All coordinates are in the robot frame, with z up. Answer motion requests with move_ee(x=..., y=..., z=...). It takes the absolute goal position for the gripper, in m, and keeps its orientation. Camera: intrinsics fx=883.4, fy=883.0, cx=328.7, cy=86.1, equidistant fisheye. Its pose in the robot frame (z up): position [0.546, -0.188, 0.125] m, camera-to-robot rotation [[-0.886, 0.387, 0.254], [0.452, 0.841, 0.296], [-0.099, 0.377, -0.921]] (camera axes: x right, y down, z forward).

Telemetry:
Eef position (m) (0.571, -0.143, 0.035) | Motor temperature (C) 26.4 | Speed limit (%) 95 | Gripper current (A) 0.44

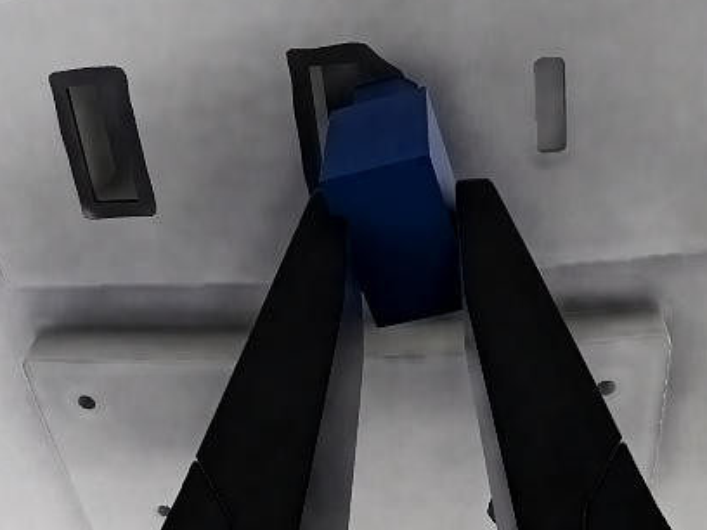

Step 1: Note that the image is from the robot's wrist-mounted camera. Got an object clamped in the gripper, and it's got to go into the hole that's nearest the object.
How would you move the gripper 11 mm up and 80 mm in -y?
move_ee(x=0.571, y=-0.223, z=0.046)

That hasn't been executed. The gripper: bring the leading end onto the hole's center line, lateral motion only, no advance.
move_ee(x=0.577, y=-0.146, z=0.035)
